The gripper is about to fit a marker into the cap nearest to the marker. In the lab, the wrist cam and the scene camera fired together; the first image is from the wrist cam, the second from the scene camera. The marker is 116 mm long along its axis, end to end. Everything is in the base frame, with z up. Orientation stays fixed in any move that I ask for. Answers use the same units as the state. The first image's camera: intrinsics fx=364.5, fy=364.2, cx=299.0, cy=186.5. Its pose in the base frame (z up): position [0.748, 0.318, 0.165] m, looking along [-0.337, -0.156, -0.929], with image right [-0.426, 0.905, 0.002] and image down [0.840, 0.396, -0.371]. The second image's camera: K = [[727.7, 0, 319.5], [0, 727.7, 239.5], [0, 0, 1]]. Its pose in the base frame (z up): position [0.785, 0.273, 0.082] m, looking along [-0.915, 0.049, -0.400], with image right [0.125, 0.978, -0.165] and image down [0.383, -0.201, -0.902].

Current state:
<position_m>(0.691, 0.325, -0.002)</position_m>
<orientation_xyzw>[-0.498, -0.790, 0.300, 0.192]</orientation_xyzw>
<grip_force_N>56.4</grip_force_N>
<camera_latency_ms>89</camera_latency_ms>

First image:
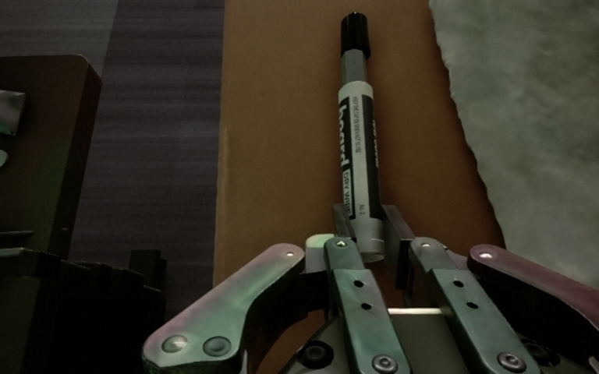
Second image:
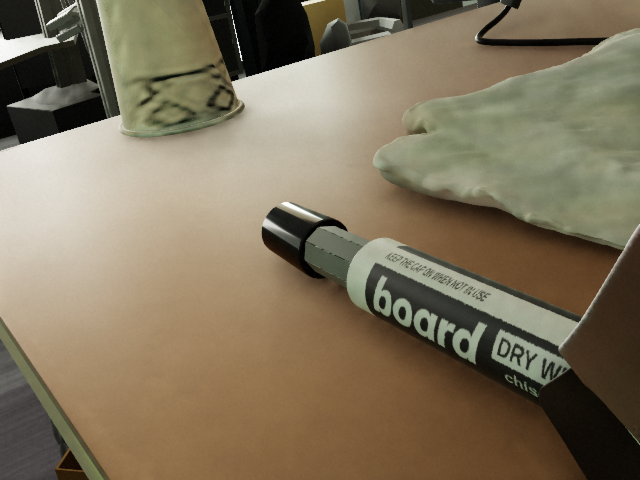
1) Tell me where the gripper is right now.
(0.691, 0.325, -0.002)
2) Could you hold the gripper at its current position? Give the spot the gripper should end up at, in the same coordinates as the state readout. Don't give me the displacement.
(0.691, 0.325, -0.002)
